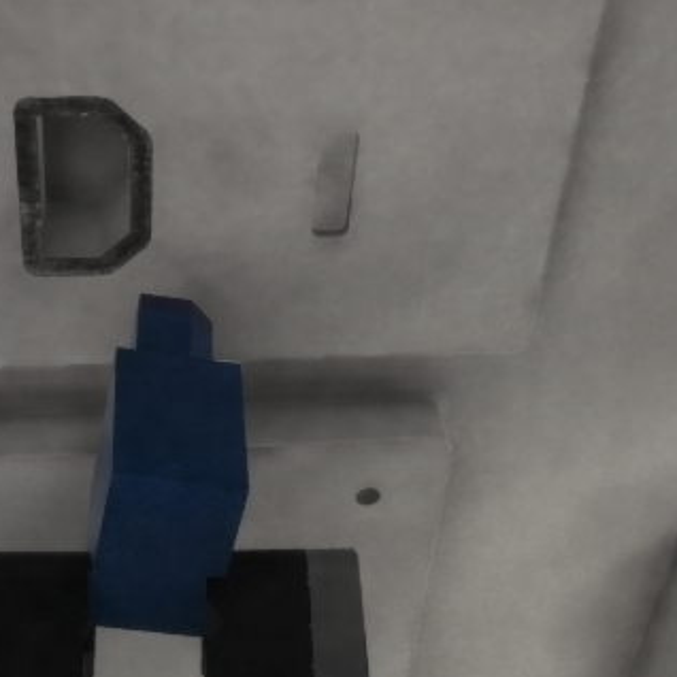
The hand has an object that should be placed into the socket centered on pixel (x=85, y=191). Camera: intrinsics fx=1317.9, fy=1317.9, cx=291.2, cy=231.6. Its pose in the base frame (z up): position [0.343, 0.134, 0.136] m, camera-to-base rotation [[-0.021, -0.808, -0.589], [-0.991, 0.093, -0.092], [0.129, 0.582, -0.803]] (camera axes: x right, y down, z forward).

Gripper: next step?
Swing the object's tail end 5° right, pivoting on its leading end. Move the object 7.8 mm left and 13.6 mm closer to the camera. Then guide it straight in.

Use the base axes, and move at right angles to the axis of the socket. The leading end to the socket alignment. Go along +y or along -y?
+y

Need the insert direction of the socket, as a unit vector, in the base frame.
[0.00, 0.00, -1.00]

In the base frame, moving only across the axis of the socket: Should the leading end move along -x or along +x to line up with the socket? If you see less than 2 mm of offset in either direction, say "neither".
+x

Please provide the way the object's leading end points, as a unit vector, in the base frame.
[0.00, -0.09, -1.00]

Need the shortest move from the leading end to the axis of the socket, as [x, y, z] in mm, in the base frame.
[14.0, 6.9, 0.0]
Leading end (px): [165, 361]
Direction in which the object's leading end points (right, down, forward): [-0.04, -0.59, 0.81]
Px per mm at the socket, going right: 9.3
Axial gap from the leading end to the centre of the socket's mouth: 13.2 mm
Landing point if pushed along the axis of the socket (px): [159, 285]
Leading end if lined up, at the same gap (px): [85, 264]
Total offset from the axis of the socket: 15.6 mm
